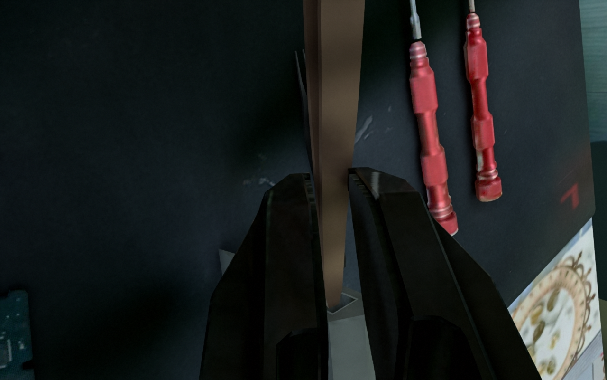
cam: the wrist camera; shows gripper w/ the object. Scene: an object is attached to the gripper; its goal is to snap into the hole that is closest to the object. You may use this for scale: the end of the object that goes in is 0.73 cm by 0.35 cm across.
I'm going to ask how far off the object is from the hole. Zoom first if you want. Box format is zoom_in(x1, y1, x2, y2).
zoom_in(220, 190, 410, 380)
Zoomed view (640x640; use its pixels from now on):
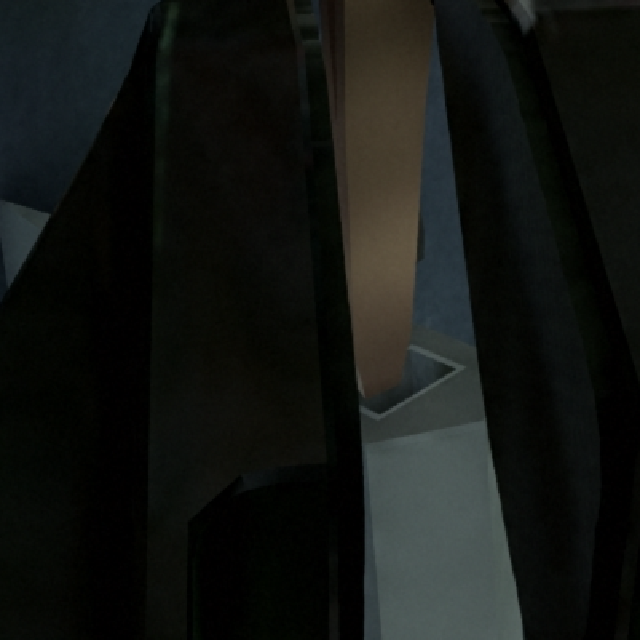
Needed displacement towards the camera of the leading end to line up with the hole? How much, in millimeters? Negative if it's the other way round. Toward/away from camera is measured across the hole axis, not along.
-2.2
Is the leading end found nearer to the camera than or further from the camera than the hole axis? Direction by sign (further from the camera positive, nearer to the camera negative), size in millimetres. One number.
-2.2
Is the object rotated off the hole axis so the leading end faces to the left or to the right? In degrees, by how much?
4° left
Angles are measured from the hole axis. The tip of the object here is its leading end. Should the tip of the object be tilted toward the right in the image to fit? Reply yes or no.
yes
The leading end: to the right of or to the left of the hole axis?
left
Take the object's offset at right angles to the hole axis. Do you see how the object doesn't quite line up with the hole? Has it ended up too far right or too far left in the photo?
It's ended up too far left.
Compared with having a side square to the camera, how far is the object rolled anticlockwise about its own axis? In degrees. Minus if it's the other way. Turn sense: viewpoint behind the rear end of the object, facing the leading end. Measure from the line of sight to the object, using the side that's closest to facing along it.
31
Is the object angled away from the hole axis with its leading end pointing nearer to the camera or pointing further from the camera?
further
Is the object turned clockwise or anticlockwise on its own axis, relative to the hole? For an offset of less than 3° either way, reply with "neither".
clockwise
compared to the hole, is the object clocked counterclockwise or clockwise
clockwise
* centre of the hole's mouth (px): (395, 380)
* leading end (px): (375, 381)
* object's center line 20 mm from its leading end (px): (375, 194)
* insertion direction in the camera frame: [0.09, 0.95, 0.29]
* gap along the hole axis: 1.3 mm
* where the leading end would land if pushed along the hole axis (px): (376, 396)
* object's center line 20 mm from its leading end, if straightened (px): (356, 153)
